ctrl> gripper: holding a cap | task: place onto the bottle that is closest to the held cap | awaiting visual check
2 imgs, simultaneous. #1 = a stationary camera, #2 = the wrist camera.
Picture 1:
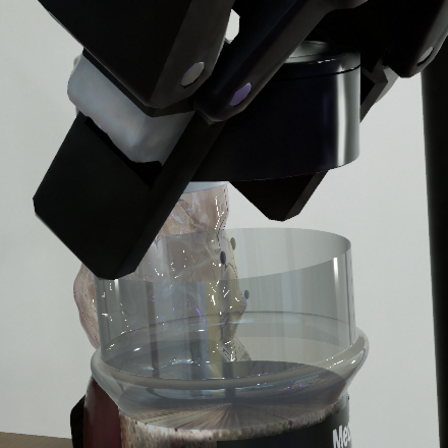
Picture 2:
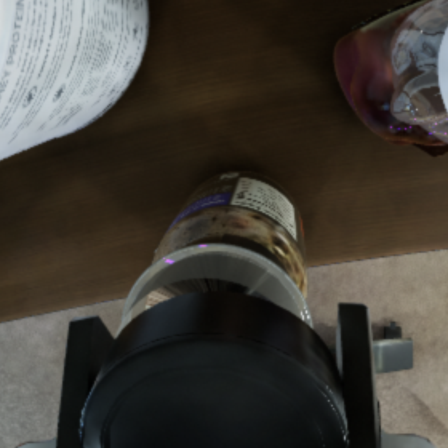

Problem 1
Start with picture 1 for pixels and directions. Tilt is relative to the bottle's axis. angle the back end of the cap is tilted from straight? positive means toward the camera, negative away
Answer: +2°
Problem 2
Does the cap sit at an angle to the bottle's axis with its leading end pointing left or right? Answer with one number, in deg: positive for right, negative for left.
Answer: -3
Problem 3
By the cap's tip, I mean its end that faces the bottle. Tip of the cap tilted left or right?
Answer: Left
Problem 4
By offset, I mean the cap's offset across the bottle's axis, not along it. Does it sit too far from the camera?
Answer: Yes.
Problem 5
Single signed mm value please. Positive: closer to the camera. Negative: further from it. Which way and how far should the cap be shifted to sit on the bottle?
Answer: 5.3
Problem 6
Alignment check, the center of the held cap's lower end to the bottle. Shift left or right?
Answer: Left
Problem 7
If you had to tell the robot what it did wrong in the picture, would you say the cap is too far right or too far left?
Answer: I'd say it's too far right.
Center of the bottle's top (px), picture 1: (228, 342)
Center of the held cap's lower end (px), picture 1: (218, 156)
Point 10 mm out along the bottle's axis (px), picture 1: (223, 290)
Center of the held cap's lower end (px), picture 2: (220, 400)
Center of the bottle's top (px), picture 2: (215, 339)
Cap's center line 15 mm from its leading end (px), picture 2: (213, 445)
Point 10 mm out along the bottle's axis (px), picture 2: (211, 357)
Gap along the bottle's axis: 34.3 mm
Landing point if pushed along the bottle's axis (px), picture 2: (233, 331)
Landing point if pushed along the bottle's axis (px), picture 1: (232, 335)
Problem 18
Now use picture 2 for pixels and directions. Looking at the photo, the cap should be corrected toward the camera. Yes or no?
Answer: No
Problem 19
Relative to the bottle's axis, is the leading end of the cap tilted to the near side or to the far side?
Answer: Near side
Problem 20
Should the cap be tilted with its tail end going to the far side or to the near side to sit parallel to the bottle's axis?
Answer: Near side
